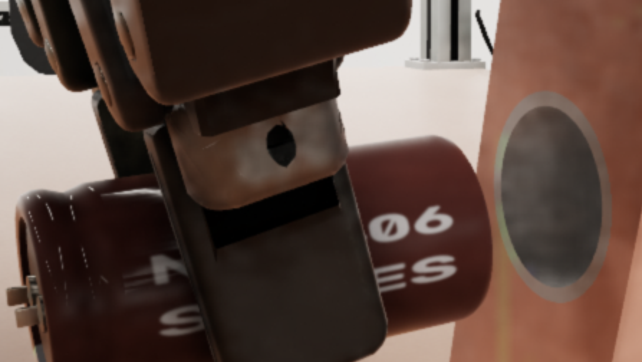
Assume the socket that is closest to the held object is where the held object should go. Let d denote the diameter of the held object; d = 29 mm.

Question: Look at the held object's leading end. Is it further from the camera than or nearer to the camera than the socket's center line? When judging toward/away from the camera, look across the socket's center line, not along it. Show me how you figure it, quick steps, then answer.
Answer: Leading end at (452, 225), socket at (548, 196)
Gap along the axis ≈ 18.9 mm
Pushed straight in, it lands at (552, 214)
Its miss has a component of 2.9 px nearer to the camera
Scale that way ≈ 3.32 px/mm
Offset = 2.9 / 3.32 = 0.9 mm
Answer: Nearer

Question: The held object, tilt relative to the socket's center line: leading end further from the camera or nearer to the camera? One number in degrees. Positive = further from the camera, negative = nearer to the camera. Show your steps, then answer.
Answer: Leading end at (452, 225)
50 mm back along its center line: (114, 288)
If it were straight, that would be at (115, 264)
The difference has a component of 4.8 px further from the camera
At about 1.69 px/mm, that's 4.8 / 1.69 = 2.8 mm
Its tail end leans asin(2.8 / 50) = 3° that way, so its leading end points nearer to the camera
Answer: -3

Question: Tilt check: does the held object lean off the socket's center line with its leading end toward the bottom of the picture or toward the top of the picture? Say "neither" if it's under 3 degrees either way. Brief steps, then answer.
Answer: Leading end at (452, 225)
50 mm back along its center line: (114, 288)
If it were straight, that would be at (115, 264)
The difference has a component of 24.4 px toward the bottom of the picture
At about 7.6 px/mm, that's 24.4 / 7.6 = 3.2 mm
Its tail end leans asin(3.2 / 50) = 4° that way, so its leading end points toward the top of the picture
Answer: Up
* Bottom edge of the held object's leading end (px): (467, 317)
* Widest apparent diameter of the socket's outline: 182 px
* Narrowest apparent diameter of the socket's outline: 99 px
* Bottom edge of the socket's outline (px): (558, 287)
